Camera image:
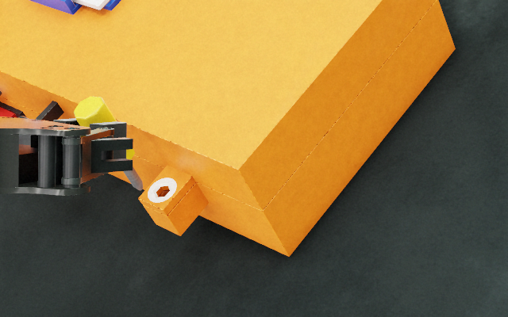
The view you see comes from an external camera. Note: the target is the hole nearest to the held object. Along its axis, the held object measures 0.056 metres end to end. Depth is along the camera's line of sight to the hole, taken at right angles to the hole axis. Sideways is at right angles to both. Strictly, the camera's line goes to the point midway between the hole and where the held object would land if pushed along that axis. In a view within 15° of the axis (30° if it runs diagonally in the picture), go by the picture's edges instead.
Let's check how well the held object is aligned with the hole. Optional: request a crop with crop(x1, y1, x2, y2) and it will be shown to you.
crop(80, 140, 180, 240)
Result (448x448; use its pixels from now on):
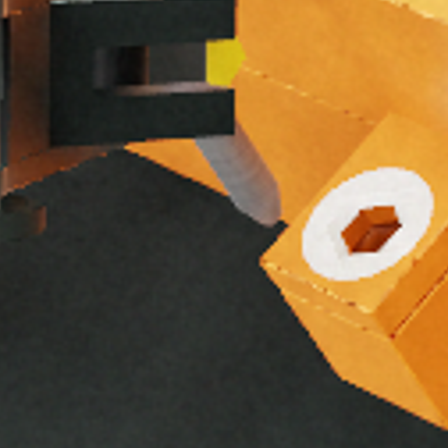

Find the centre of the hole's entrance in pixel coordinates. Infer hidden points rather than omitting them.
[366, 224]

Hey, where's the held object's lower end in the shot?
[272, 218]

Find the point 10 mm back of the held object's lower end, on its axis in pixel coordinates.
[232, 156]

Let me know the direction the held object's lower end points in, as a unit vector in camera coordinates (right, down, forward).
[0.35, 0.66, 0.66]

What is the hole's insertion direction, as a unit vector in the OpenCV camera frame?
[0.36, 0.64, 0.68]

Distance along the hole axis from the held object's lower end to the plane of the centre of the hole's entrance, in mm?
7.1 mm

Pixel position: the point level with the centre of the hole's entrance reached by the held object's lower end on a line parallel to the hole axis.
[301, 260]

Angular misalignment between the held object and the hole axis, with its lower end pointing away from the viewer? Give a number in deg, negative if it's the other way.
-1
